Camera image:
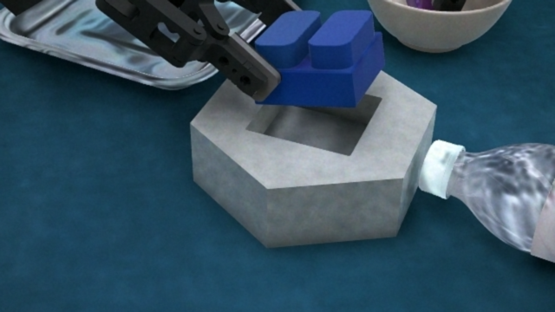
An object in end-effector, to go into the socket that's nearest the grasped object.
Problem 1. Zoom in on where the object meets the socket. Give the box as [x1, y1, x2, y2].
[160, 0, 420, 260]
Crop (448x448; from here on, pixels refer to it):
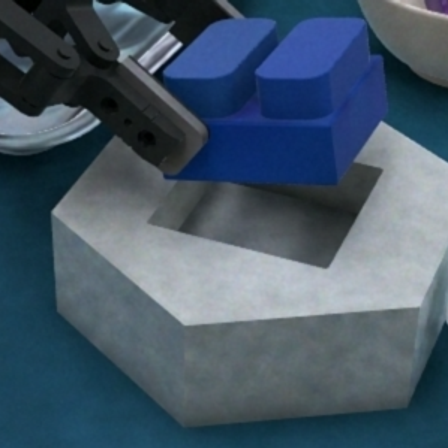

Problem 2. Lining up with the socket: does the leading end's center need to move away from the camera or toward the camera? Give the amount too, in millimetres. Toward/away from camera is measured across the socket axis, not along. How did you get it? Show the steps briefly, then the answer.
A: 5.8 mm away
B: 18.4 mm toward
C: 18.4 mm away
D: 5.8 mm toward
Leading end at [278, 146], socket at [268, 195]
Gap along the axis ≈ 16.9 mm
Pushed straight in, it lands at [276, 186]
Its miss has a component of 9.5 px away from the camera
Scale that way ≈ 1.64 px/mm
Offset = 9.5 / 1.64 = 5.8 mm
So: D

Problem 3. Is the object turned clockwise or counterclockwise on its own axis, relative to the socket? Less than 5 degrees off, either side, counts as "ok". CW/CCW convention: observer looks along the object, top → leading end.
ok

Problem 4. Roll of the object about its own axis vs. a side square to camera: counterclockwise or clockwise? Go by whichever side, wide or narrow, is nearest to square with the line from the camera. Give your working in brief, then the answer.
Across its leading end, its midline runs from [196, 143] to [364, 149]
Square to the camera, that would run from [189, 158] to [367, 134]
So it's rolled about 22° clockwise
So: clockwise

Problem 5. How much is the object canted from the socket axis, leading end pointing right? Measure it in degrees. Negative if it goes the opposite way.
9

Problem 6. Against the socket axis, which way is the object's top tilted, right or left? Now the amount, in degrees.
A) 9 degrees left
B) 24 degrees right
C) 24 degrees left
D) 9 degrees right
A

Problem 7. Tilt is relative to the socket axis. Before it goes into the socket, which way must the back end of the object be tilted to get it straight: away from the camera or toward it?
The back end must be tilted 9° toward the camera.

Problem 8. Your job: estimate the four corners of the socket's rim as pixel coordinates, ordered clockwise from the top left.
[214, 129], [384, 168], [328, 269], [145, 223]

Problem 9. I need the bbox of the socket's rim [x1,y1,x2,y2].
[145, 129, 384, 269]

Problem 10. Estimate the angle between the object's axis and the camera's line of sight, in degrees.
66 degrees

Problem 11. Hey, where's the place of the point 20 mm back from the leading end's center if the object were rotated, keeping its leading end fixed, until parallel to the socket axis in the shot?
[281, 97]
